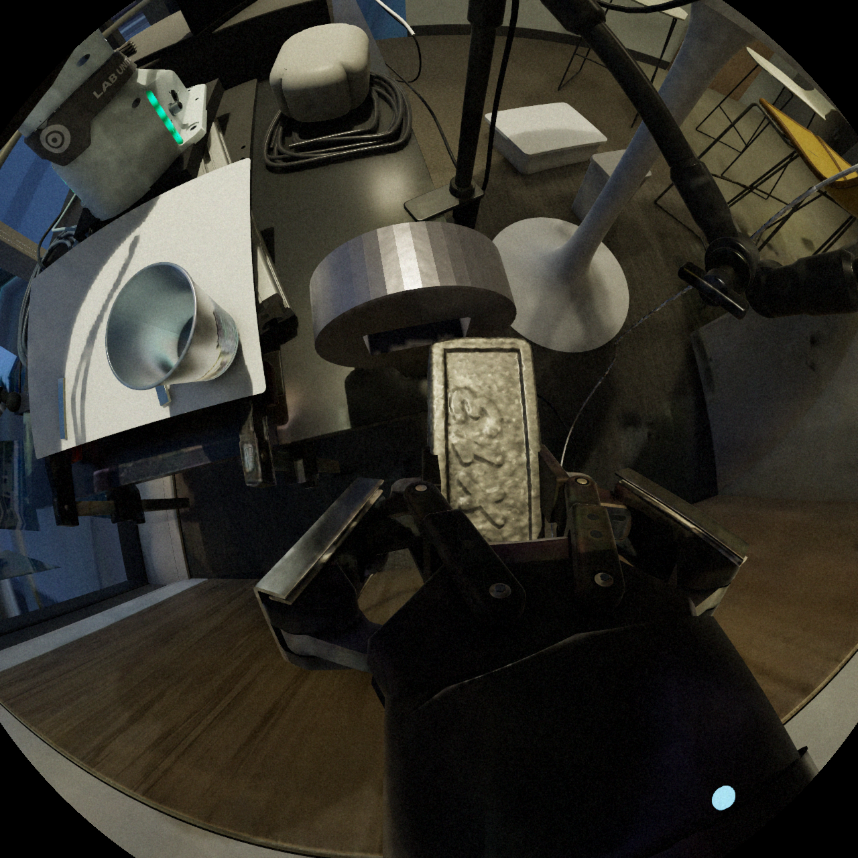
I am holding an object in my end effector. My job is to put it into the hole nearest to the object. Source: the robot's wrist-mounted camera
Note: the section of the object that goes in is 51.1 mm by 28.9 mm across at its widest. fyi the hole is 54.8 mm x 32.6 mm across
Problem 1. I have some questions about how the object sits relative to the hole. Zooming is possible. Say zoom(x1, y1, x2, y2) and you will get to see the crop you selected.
zoom(300, 190, 700, 590)
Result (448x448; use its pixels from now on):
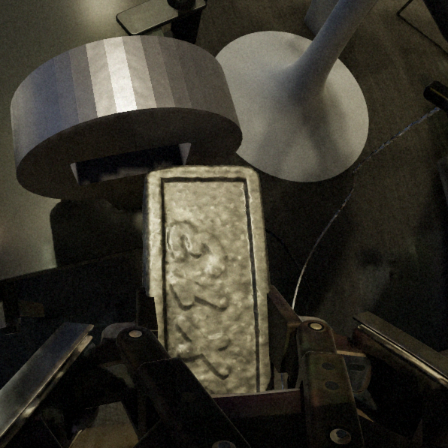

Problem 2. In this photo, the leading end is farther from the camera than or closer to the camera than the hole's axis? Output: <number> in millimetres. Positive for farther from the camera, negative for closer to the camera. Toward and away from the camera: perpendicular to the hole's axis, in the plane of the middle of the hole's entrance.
0

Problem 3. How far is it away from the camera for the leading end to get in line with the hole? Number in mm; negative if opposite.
0

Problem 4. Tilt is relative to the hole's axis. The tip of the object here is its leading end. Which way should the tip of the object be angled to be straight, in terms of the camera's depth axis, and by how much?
Toward the camera, 6°

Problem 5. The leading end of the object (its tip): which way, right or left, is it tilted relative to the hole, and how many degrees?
Right, 9°

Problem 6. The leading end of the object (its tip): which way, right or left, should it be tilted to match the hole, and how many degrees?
Left, 9°

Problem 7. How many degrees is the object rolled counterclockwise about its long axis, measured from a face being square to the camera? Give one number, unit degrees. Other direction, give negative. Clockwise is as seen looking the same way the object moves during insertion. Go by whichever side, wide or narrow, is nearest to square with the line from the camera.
-10

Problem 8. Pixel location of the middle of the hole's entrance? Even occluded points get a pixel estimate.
(131, 164)

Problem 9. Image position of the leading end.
(198, 175)

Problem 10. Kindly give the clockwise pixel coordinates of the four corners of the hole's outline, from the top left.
(67, 163), (192, 142), (184, 167), (78, 185)

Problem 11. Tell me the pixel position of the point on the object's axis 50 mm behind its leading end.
(204, 283)

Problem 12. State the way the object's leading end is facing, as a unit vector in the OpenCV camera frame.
[-0.02, -0.98, 0.18]

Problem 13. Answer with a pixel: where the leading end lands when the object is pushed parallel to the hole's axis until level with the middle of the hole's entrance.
(192, 152)
